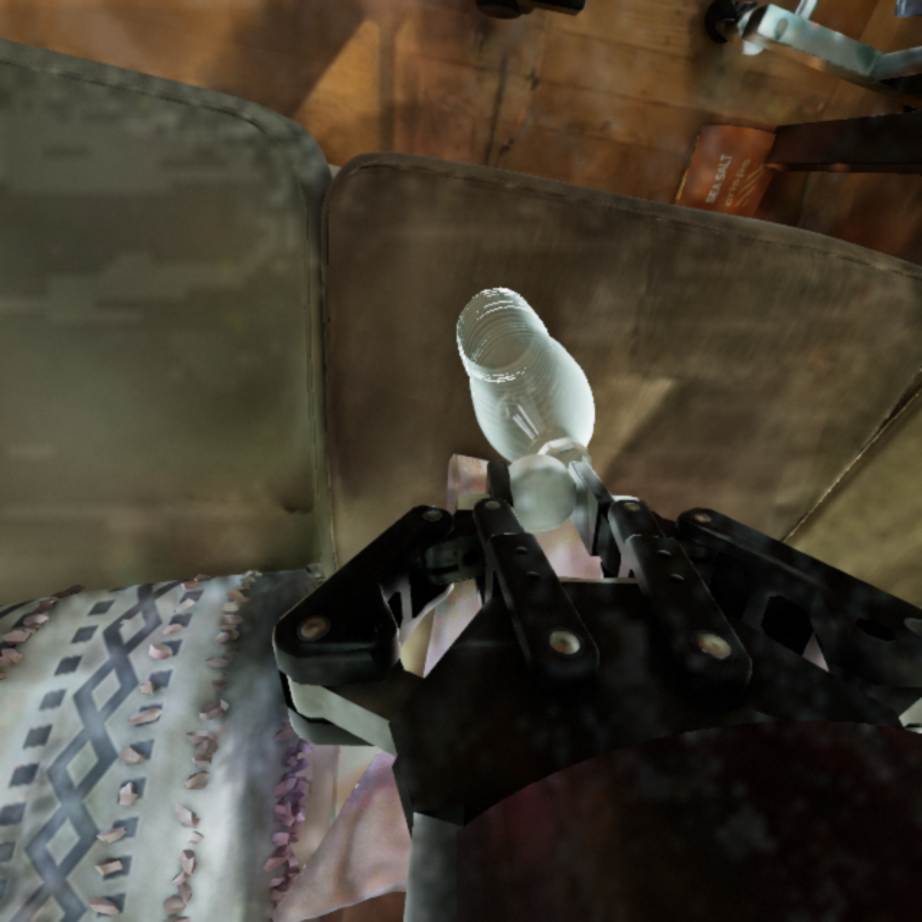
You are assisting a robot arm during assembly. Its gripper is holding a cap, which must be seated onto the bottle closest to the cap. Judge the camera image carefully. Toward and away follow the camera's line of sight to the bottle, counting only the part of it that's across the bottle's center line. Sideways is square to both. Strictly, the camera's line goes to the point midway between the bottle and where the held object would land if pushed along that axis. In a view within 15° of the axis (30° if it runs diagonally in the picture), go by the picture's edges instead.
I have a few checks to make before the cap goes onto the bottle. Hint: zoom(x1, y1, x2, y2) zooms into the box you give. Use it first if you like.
zoom(430, 370, 640, 580)
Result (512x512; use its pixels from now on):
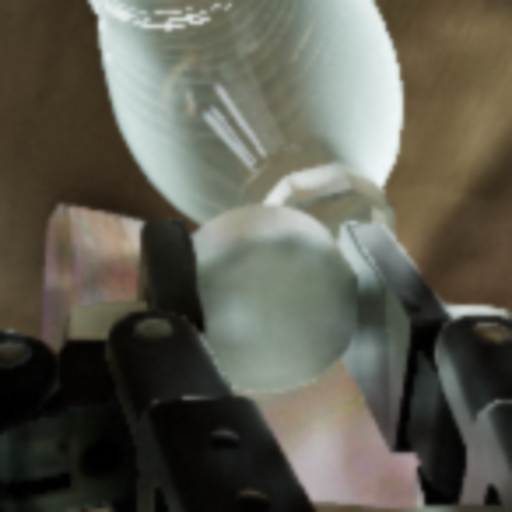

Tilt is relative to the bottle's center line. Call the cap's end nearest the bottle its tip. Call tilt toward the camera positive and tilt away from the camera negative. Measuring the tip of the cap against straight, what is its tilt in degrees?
-14.7°

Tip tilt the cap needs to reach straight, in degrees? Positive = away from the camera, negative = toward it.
-14.7°

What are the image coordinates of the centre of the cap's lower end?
(257, 284)

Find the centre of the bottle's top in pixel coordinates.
(331, 246)

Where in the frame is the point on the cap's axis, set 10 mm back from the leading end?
(268, 311)

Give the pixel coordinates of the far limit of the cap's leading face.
(289, 353)

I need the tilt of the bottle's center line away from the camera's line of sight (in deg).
42.1 deg

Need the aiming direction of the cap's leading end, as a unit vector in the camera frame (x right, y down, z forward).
[0.00, -0.38, 0.93]

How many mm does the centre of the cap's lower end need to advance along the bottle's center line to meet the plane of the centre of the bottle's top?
8.8 mm

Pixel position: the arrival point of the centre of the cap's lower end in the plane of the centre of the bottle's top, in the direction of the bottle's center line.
(246, 252)
